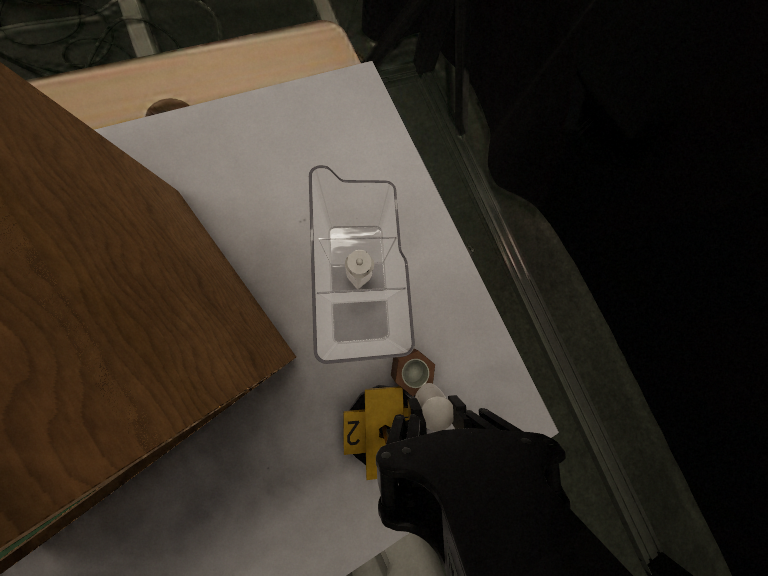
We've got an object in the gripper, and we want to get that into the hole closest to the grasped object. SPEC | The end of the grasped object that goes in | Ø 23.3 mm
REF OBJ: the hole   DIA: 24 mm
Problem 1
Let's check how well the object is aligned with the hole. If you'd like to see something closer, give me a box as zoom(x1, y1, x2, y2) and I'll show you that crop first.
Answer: zoom(380, 330, 490, 440)
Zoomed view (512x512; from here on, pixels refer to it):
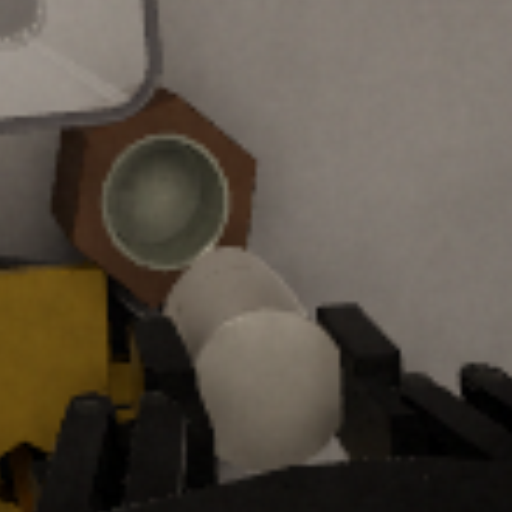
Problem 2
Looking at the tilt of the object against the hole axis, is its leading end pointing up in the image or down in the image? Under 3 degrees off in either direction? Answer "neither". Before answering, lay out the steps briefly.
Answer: Leading end at (228, 311)
20 mm back along its center line: (258, 370)
If it were straight, that would be at (267, 352)
The difference has a component of 18.4 px down in the image
At about 6.51 px/mm, that's 18.4 / 6.51 = 2.8 mm
Its tail end leans asin(2.8 / 20) = 8° that way, so its leading end points up in the image
Final answer: up
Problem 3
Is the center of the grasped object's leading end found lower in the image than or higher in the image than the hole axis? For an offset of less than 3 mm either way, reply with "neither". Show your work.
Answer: Leading end at (228, 311), hole at (166, 201)
Gap along the axis ≈ 17.3 mm
Pushed straight in, it lands at (200, 281)
Its miss has a component of 81.5 px down in the image
Scale that way ≈ 5.26 px/mm
Offset = 81.5 / 5.26 = 15.5 mm
Final answer: lower
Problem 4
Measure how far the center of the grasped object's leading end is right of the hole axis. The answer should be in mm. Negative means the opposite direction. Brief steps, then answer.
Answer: Leading end at (228, 311), hole at (166, 201)
Gap along the axis ≈ 17.3 mm
Pushed straight in, it lands at (200, 281)
Its miss has a component of 32.8 px right
Scale that way ≈ 4.88 px/mm
Offset = 32.8 / 4.88 = 6.7 mm
Final answer: 6.7
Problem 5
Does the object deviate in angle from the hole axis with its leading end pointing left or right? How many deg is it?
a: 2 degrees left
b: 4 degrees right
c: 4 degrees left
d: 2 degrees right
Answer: b
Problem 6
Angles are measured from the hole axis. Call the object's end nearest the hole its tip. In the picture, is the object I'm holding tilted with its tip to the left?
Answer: No
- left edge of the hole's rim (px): (106, 203)
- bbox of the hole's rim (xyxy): [107, 139, 224, 264]
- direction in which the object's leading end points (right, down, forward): [-0.05, 0.00, 1.00]
